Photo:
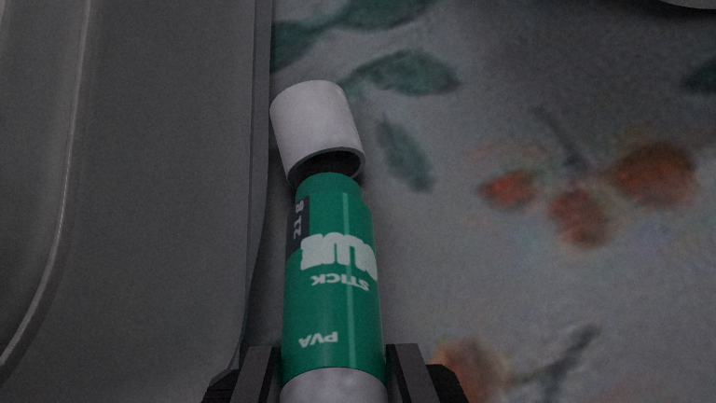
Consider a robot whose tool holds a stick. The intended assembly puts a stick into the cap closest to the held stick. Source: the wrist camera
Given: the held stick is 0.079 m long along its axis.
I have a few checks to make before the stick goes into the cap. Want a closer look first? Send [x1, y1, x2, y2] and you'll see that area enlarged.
[200, 63, 540, 403]
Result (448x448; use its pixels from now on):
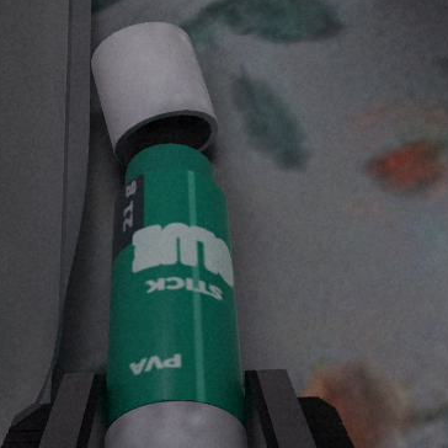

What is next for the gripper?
Swing the stick's tail end 10° to the right and 21° away from the viewer, pivoting on its leading end. Shift the stick 1.6 mm to the right. Then slide it straight in.
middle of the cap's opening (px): (167, 141)
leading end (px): (169, 176)
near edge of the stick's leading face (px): (163, 143)
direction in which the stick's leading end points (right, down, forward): [-0.04, -0.69, 0.72]
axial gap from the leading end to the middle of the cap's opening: 8.9 mm
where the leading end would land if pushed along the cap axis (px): (159, 142)
